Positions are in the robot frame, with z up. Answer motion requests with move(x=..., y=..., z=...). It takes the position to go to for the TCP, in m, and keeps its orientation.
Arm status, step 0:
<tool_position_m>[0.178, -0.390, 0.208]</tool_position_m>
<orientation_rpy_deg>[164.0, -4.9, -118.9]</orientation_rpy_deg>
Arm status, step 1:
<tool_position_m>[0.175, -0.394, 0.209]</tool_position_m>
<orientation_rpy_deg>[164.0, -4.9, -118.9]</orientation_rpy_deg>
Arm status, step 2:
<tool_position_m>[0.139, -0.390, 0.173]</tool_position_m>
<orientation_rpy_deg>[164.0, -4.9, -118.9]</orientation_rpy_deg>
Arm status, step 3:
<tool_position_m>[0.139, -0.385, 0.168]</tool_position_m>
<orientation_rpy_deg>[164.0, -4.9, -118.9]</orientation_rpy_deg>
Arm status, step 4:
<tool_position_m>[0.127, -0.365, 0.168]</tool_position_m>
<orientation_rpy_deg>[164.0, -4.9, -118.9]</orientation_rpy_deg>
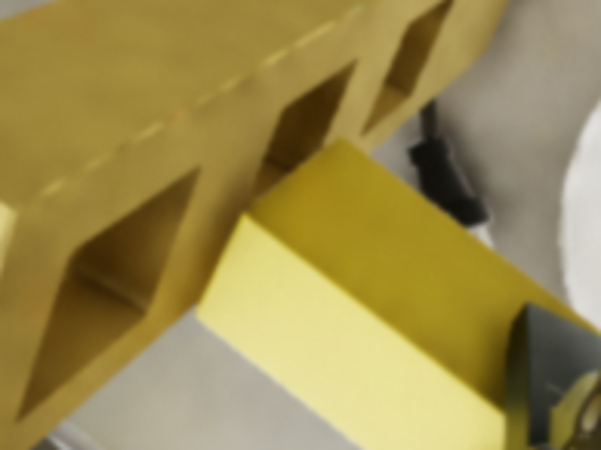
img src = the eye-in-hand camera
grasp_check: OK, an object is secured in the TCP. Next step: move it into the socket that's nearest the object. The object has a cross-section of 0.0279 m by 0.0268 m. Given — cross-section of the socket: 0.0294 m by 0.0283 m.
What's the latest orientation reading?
[164.0, -4.9, -118.9]
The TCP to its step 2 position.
move(x=0.139, y=-0.390, z=0.173)
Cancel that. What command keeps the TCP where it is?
move(x=0.127, y=-0.365, z=0.168)
